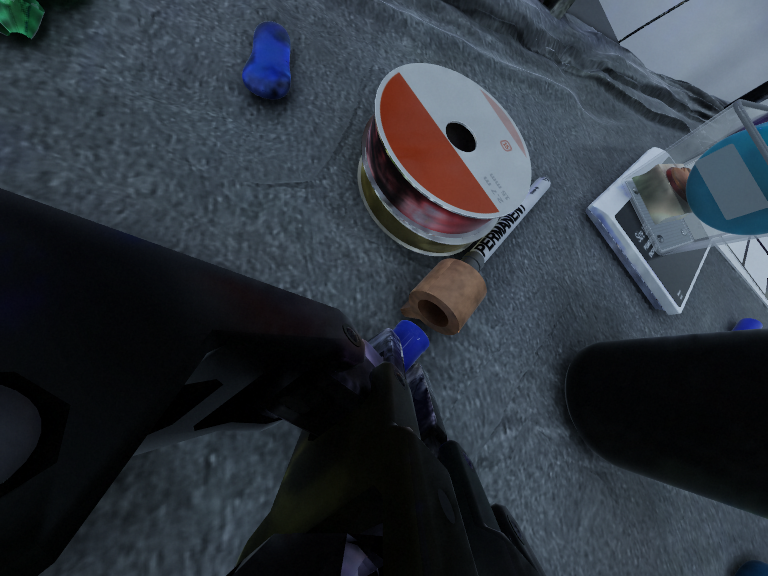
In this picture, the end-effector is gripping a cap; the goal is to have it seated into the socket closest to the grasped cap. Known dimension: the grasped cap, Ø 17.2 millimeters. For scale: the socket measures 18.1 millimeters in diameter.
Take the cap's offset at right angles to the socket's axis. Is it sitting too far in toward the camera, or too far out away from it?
Too far in toward the camera
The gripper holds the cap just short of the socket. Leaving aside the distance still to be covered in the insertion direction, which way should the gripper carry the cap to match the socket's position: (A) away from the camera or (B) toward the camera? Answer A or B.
A
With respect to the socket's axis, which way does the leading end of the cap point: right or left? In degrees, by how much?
1.0° right
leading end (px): (415,332)
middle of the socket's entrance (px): (432,313)
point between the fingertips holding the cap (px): (387,365)
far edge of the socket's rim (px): (427,319)
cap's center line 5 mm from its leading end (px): (408,340)
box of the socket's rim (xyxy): [417, 299, 448, 326]
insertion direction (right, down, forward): [0.65, -0.63, 0.42]
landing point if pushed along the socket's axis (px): (432,311)
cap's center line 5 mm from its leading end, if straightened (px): (408,340)
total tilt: 1.1°
